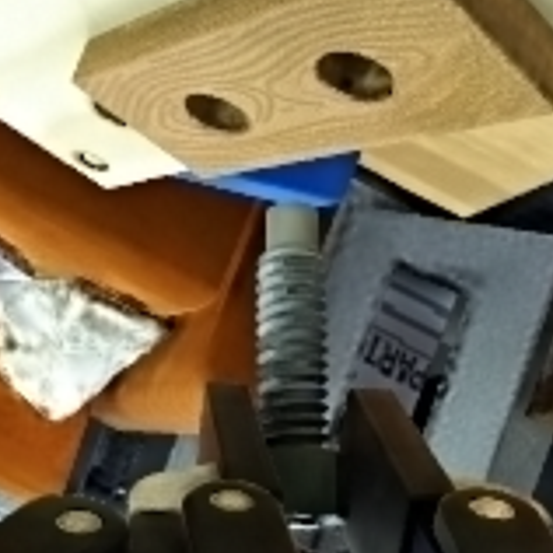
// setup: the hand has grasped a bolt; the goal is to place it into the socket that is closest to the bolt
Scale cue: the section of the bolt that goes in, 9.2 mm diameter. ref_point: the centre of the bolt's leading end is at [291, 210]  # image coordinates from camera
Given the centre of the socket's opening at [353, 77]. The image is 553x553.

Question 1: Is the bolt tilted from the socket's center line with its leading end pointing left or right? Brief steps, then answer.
Leading end at [291, 210]
50 mm back along its center line: [293, 507]
If it were straight, that would be at [183, 489]
The difference has a component of 108.0 px right
At about 6.33 px/mm, that's 108.0 / 6.33 = 17.1 mm
Its tail end leans asin(17.1 / 50) = 20° that way, so its leading end points left
Final answer: left
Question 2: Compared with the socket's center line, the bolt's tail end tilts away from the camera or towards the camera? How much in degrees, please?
towards, 4°
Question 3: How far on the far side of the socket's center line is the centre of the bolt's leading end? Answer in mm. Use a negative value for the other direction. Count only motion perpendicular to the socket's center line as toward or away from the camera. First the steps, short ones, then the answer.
Leading end at [291, 210], socket at [353, 77]
Gap along the axis ≈ 25.1 mm
Pushed straight in, it lands at [343, 76]
Its miss has a component of 2.3 px away from the camera
Scale that way ≈ 3.24 px/mm
Offset = 2.3 / 3.24 = 0.7 mm
Final answer: +0.7
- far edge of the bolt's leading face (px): [287, 221]
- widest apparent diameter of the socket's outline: 79 px
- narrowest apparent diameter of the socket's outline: 43 px
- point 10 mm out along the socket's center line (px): [333, 130]
